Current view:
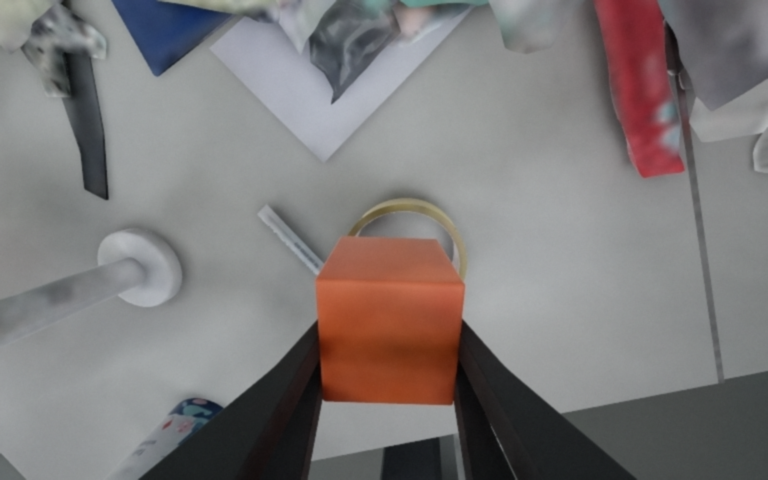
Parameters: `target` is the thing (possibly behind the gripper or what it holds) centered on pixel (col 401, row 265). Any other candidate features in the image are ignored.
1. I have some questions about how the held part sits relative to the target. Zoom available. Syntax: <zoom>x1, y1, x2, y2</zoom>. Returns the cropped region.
<zoom>230, 160, 510, 440</zoom>
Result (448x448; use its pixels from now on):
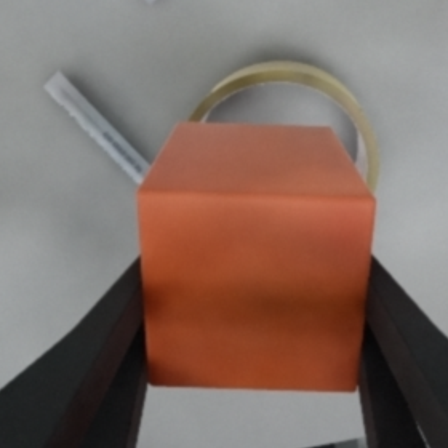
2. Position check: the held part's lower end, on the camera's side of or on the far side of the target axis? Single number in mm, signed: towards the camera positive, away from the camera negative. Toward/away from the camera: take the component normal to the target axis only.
8.4
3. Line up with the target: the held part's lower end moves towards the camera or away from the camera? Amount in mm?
away, 8.4 mm
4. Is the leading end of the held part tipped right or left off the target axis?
left
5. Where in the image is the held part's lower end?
[252, 198]
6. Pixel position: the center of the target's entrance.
[273, 168]
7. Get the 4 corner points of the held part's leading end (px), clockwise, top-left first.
[174, 120], [334, 124], [322, 268], [178, 264]
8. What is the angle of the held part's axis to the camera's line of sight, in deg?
26°
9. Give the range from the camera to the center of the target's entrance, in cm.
19.1 cm
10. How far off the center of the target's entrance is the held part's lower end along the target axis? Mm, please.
48.9 mm
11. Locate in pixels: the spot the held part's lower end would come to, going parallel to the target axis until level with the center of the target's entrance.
[265, 147]
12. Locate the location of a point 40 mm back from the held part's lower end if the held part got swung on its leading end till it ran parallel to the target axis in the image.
[232, 274]
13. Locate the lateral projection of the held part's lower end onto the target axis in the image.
[263, 225]
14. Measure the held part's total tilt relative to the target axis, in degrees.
6°
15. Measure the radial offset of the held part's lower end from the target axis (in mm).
10.1 mm
